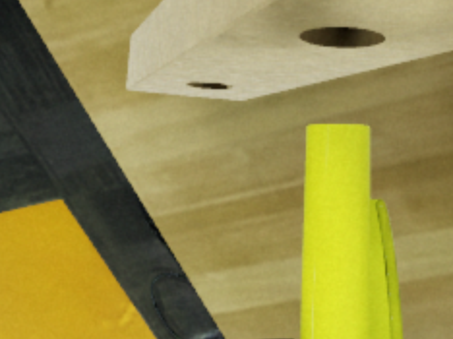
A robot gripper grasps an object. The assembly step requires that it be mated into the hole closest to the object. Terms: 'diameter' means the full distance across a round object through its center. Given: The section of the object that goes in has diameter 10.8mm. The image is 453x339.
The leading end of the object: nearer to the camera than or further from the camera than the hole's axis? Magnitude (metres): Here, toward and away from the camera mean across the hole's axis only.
0.0048 m further
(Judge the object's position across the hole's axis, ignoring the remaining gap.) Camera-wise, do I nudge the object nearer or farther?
nearer
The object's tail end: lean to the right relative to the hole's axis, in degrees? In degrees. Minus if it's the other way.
1
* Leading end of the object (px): (338, 125)
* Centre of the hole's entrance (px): (342, 38)
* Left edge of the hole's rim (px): (299, 37)
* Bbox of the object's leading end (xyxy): [306, 123, 370, 127]
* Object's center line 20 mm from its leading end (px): (337, 248)
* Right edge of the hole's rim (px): (385, 39)
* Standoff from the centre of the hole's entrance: 0.0138 m
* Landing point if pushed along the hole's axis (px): (340, 44)
